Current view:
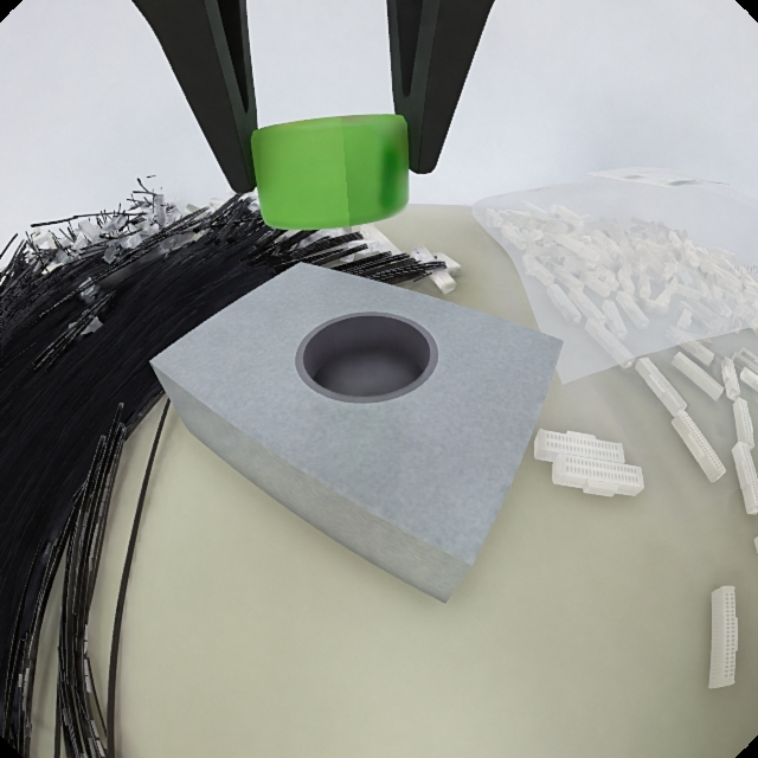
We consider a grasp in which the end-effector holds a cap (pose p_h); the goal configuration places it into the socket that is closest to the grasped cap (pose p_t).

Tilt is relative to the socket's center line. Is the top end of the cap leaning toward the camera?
No

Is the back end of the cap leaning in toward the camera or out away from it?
away

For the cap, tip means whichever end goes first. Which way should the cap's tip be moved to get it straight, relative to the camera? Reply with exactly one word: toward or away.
away

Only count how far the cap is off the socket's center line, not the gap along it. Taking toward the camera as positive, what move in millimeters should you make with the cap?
4.4 mm

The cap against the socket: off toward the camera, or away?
away

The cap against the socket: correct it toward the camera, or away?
toward the camera

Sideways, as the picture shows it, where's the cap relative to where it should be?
Too far left

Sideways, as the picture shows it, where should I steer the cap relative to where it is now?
Further right

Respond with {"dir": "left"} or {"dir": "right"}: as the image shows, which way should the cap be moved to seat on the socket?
{"dir": "right"}
